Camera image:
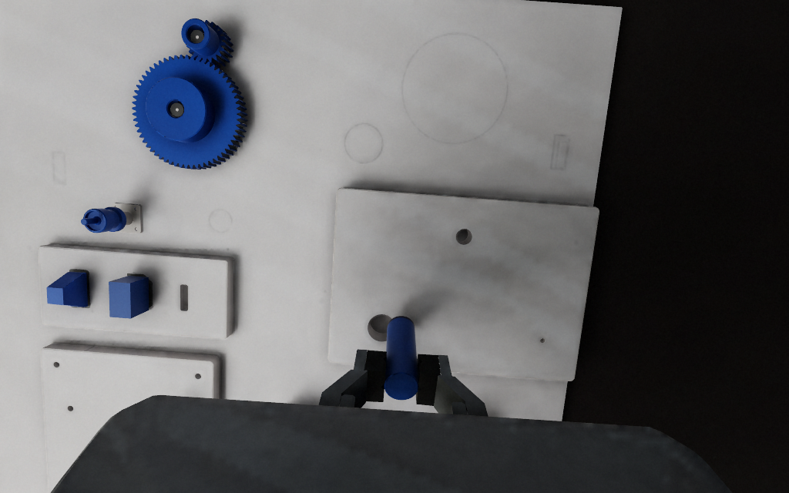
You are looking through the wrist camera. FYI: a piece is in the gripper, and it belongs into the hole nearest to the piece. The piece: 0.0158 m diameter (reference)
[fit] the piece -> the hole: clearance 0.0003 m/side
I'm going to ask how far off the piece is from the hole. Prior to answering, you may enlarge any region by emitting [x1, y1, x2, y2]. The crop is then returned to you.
[320, 280, 460, 420]
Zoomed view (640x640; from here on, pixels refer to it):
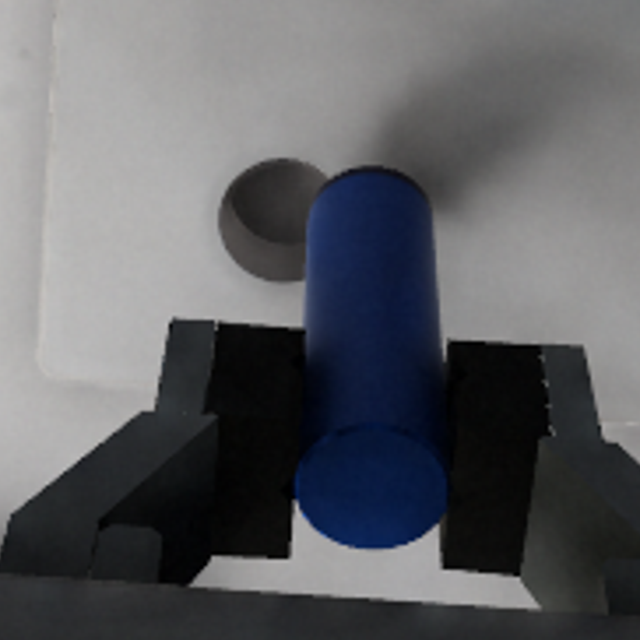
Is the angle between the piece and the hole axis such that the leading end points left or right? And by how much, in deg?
1 degree left
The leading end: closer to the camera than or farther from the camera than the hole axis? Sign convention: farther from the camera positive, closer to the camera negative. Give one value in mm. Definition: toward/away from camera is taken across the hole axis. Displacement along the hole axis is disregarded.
-4
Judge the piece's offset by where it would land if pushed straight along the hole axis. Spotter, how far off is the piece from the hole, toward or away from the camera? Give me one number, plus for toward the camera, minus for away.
+4 mm
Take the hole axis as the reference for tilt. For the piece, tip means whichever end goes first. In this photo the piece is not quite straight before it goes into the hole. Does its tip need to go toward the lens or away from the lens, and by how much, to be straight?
Away from the lens, 13°
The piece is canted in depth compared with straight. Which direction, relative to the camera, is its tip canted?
Toward the camera
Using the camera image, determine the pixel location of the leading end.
[370, 218]
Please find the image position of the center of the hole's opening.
[283, 221]
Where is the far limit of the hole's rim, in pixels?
[278, 282]
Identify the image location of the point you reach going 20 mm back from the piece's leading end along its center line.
[371, 314]
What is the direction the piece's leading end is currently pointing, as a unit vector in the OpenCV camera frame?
[0.01, -0.35, 0.94]
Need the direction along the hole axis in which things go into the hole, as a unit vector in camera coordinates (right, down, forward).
[0.02, -0.14, 0.99]
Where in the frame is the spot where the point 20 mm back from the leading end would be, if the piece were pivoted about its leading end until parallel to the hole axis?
[370, 279]
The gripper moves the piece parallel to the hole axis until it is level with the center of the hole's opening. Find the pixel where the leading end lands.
[370, 195]
